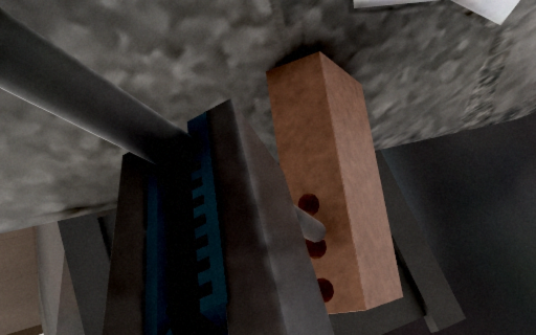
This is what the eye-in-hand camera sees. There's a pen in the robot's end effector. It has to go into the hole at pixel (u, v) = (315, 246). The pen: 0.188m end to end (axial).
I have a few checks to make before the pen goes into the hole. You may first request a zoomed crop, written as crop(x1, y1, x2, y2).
crop(260, 180, 370, 290)
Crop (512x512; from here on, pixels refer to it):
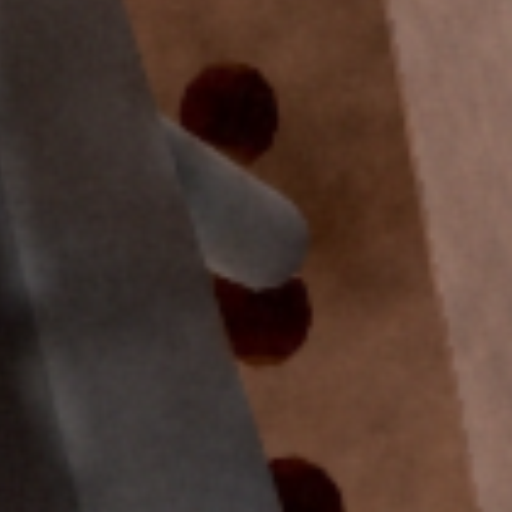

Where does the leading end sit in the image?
(268, 244)

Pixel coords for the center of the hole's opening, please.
(259, 311)

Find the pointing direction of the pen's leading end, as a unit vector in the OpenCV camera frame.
[0.33, 0.26, 0.91]

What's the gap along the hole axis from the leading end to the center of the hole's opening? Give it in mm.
5 mm

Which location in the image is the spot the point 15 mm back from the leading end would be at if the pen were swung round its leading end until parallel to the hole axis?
(182, 241)

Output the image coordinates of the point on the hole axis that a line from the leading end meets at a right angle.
(232, 311)

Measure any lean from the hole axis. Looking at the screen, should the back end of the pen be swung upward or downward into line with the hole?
downward

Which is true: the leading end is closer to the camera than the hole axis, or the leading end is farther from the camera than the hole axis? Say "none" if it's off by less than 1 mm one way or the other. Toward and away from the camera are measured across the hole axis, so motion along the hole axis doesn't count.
closer

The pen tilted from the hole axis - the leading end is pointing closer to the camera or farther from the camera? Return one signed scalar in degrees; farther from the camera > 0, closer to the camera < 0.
10

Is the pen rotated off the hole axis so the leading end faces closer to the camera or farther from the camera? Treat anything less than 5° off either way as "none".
farther

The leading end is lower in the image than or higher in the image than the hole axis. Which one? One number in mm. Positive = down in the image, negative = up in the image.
-5

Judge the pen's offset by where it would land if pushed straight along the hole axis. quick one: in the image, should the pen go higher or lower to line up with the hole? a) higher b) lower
b

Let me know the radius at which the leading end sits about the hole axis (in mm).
6 mm
